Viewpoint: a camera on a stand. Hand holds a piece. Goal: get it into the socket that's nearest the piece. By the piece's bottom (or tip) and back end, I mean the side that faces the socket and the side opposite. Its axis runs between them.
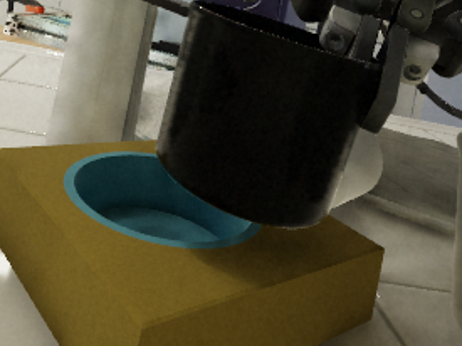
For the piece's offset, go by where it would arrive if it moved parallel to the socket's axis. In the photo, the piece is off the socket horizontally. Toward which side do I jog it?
The left side

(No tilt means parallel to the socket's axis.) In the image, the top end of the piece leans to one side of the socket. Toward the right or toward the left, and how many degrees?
Toward the right, 5°

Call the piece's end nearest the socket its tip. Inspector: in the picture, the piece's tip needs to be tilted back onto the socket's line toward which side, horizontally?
Right

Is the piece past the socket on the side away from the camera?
No

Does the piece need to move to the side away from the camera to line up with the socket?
Yes
